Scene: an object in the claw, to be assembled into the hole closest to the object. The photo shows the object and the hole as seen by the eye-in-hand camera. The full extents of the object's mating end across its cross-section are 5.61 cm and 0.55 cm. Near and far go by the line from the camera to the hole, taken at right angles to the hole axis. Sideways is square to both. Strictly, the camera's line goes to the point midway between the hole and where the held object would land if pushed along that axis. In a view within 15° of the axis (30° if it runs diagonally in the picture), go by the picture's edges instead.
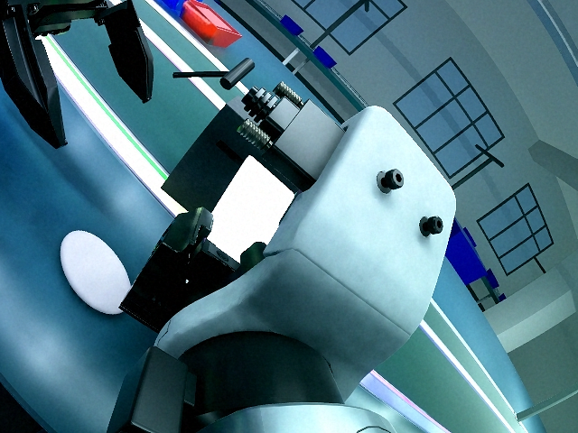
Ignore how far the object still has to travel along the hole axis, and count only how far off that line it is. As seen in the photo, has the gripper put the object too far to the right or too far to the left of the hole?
It has put it too far to the right.
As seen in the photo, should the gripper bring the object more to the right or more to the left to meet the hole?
It should bring it more to the left.
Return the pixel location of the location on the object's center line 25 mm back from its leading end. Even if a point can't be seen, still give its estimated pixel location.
(265, 188)
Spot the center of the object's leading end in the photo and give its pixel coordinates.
(270, 176)
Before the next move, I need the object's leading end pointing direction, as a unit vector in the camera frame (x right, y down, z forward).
[0.13, -0.55, 0.83]
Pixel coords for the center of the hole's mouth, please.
(240, 162)
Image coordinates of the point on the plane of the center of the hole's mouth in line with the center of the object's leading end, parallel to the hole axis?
(272, 172)
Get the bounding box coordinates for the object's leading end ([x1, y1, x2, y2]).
[247, 154, 294, 196]
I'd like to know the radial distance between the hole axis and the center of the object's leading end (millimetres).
32.2
